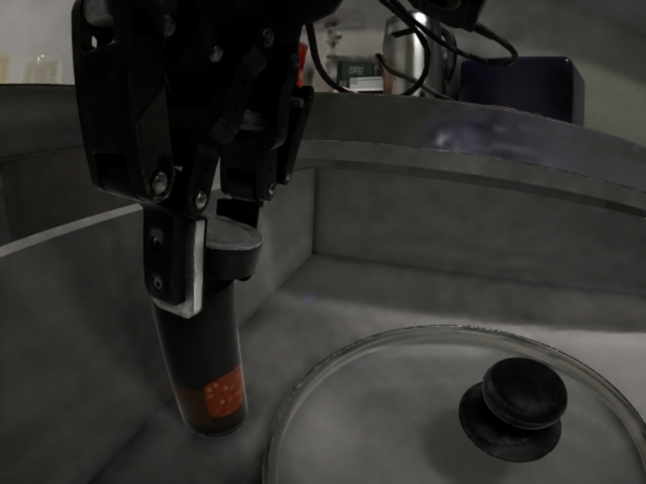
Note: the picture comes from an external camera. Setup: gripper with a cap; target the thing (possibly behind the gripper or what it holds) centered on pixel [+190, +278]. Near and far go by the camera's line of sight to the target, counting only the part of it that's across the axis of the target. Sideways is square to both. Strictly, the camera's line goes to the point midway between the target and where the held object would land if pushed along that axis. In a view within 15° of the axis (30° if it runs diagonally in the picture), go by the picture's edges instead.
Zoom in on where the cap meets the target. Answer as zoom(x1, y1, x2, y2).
zoom(110, 160, 340, 390)
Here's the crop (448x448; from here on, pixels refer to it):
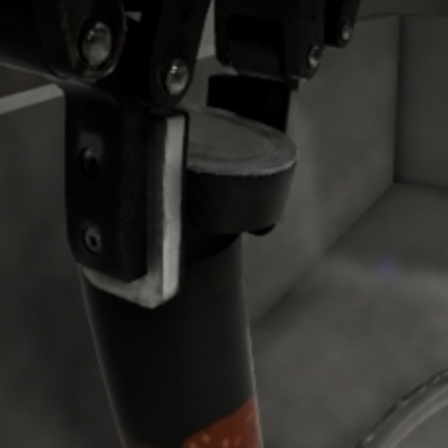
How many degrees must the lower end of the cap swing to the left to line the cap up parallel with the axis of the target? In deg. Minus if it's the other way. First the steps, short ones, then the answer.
Lower end at (195, 188)
10 mm back along its center line: (202, 145)
If it were straight, that would be at (191, 143)
The difference has a component of 10.3 px to the right
At about 4.71 px/mm, that's 10.3 / 4.71 = 2.2 mm
Its rear end leans asin(2.2 / 10) = 13° that way, so its lower end points to the left
=> -13
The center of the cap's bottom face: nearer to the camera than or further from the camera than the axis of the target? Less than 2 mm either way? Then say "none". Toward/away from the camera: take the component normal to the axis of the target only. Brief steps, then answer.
Lower end at (195, 188), target at (156, 230)
Gap along the axis ≈ 12.7 mm
Pushed straight on, it lands at (199, 242)
Its miss has a component of 16.3 px nearer to the camera
Scale that way ≈ 1.84 px/mm
Offset = 16.3 / 1.84 = 8.9 mm
=> Nearer
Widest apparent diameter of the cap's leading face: 186 px
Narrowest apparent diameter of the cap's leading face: 75 px
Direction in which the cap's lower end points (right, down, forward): [-0.27, 0.92, 0.27]
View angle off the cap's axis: 67°
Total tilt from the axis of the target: 13°
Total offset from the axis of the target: 13.0 mm
